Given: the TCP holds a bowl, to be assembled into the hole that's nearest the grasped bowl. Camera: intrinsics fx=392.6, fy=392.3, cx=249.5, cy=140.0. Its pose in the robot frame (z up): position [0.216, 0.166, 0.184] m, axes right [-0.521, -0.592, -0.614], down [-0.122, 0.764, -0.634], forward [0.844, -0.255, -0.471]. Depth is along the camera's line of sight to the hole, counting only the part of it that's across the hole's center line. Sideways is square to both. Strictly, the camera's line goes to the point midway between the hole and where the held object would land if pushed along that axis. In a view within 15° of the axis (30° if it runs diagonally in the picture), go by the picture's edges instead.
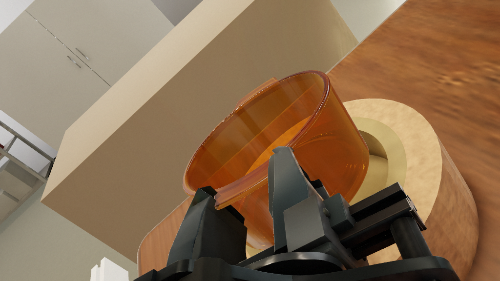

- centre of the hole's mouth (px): [314, 187]
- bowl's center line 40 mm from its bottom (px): [251, 128]
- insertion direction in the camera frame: [0.61, 0.63, 0.47]
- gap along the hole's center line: 14.5 mm
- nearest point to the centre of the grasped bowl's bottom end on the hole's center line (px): [299, 171]
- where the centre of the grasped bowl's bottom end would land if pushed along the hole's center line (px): [314, 202]
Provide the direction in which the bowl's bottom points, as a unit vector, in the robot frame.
[-0.10, 0.10, -0.99]
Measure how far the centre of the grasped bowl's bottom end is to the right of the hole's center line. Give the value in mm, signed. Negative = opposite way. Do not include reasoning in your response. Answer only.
-5.6
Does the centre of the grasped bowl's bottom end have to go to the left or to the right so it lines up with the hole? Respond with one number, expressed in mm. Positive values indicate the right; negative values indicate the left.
5.6
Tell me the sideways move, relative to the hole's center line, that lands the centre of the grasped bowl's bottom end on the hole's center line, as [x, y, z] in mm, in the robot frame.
[6.6, -8.1, 0.0]
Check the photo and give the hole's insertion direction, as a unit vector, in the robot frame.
[0.00, 0.00, -1.00]
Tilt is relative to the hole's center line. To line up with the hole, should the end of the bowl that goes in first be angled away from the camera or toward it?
away
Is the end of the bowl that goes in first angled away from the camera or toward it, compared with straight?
toward
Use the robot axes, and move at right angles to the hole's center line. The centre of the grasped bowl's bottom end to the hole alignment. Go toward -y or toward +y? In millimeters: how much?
-y, 8.1 mm
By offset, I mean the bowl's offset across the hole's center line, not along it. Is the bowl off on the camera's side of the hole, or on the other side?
the camera's side
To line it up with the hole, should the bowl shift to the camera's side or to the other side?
the other side
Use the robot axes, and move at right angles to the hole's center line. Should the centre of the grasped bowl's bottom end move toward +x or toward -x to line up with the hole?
+x
